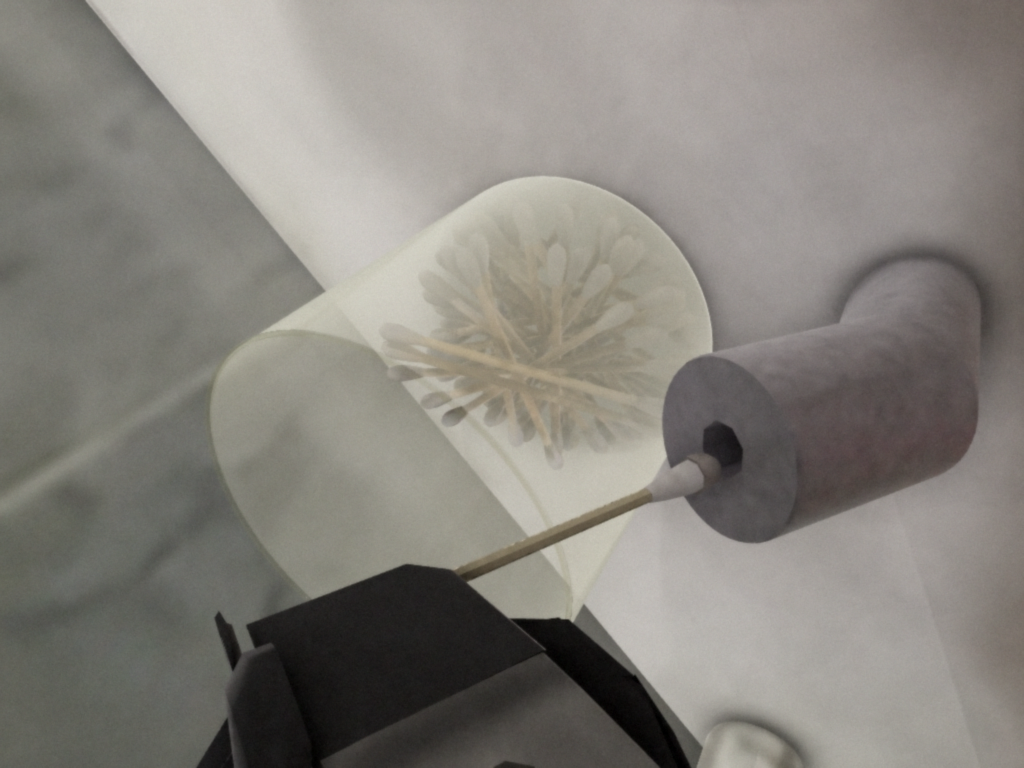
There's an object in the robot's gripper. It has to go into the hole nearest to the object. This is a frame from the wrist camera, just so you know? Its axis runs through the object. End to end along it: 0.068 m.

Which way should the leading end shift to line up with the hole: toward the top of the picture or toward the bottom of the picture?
up
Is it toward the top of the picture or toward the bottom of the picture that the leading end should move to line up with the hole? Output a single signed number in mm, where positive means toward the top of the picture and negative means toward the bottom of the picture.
+2
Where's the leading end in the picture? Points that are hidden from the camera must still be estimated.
(716, 465)
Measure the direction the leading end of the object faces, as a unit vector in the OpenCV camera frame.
[0.85, -0.26, 0.45]
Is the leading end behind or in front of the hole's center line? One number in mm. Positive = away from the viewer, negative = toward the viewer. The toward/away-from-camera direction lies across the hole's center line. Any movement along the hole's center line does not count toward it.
+1
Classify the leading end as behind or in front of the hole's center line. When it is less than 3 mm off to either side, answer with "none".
none
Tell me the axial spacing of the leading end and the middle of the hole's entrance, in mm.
1
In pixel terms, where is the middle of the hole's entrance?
(722, 449)
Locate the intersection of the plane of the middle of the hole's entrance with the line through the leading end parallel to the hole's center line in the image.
(720, 464)
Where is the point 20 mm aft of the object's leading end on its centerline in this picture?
(606, 512)
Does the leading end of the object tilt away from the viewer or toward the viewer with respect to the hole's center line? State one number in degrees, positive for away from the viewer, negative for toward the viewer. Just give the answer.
+1
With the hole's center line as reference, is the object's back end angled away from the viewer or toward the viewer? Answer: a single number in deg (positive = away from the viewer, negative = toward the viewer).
-1
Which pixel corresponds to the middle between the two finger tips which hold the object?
(331, 613)
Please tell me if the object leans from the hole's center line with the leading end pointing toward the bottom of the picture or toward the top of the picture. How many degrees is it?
4 deg up
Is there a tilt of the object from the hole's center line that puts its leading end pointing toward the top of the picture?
yes
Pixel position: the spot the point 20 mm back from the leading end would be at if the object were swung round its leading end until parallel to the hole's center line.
(601, 501)
